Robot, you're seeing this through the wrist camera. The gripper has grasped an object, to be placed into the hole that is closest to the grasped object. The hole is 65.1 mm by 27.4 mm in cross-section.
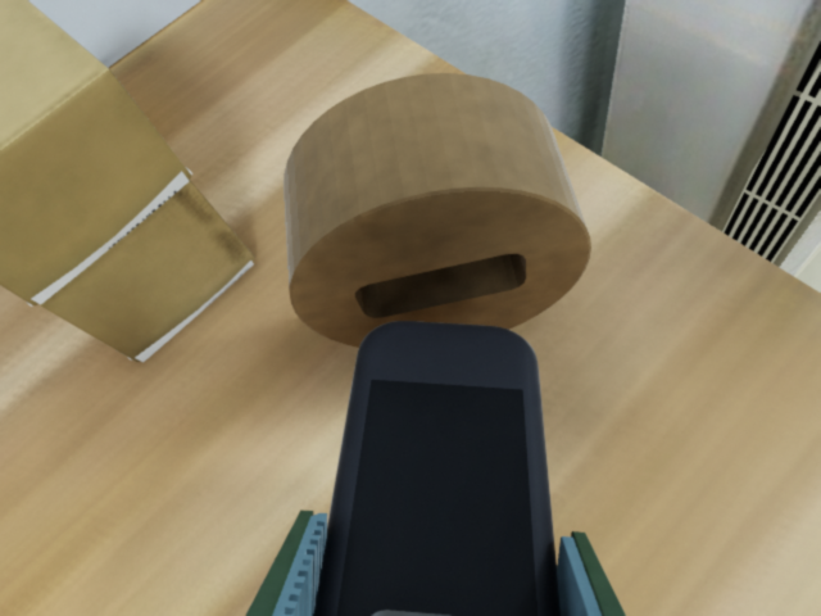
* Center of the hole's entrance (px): (441, 287)
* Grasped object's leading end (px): (447, 337)
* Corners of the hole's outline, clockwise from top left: (350, 288), (525, 249), (526, 286), (367, 320)
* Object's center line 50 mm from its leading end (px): (442, 460)
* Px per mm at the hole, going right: 2.6
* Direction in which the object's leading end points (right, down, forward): [0.07, -0.72, 0.69]
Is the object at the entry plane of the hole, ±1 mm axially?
No
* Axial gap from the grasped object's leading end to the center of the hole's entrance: 21.3 mm
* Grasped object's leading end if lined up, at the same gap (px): (451, 337)
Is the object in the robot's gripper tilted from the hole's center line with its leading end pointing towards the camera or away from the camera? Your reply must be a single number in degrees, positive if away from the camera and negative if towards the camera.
17
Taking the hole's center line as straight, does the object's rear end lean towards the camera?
Yes
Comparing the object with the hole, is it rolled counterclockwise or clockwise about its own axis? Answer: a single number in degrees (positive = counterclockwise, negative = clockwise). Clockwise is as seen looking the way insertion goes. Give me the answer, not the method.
-11
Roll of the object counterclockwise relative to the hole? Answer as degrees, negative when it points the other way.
-11
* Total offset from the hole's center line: 1.5 mm
